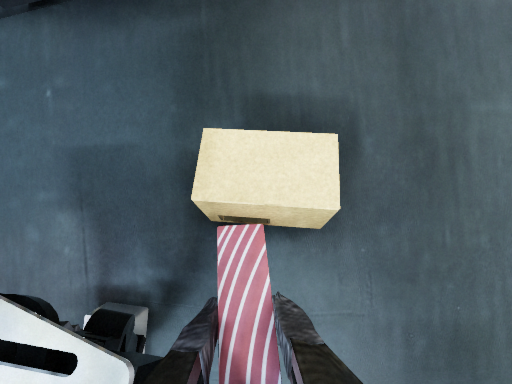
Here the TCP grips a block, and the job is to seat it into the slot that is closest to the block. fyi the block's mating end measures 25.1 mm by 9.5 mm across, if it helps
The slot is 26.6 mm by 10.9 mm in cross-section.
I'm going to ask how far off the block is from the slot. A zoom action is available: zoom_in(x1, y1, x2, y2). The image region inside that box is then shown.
zoom_in(60, 94, 350, 384)
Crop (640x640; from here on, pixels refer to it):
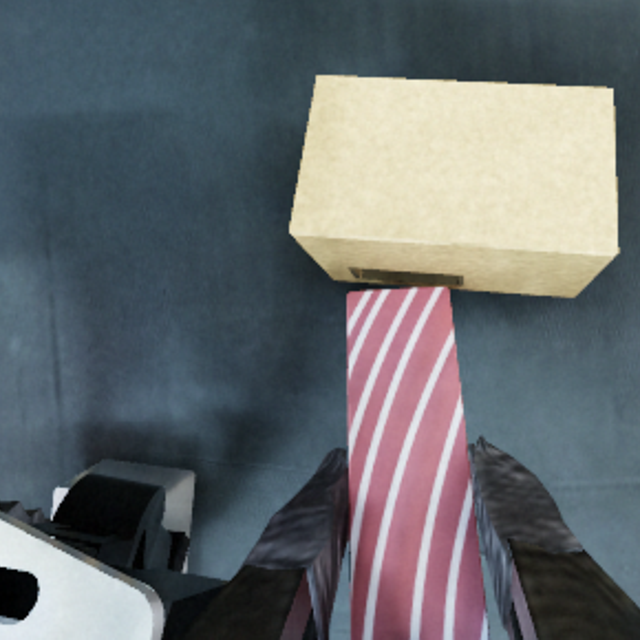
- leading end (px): (398, 295)
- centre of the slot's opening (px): (407, 277)
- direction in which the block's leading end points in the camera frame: [-0.09, -0.81, 0.57]
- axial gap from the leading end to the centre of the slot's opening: 5.6 mm
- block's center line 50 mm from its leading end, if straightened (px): (375, 517)
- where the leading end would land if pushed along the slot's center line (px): (400, 274)
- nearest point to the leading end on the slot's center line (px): (405, 298)
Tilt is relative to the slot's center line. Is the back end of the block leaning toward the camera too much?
Yes
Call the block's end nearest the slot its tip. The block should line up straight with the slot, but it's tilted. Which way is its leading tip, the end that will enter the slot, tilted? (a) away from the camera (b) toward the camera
a
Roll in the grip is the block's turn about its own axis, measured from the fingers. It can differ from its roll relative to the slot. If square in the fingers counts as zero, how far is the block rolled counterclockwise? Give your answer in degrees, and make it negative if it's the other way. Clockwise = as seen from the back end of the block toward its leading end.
-3
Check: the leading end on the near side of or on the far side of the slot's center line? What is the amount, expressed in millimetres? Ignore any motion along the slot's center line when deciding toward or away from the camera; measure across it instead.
Can't tell exactly from this view: somewhere between 8.0 mm to the near side and 3.0 mm to the far side. I'd look again from closer, or from another side.
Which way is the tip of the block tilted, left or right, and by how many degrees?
Left, 9 degrees
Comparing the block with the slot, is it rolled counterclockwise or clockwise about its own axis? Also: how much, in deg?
clockwise, 4°
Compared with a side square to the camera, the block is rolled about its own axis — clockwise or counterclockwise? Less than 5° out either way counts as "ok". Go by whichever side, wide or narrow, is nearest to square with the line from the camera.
ok
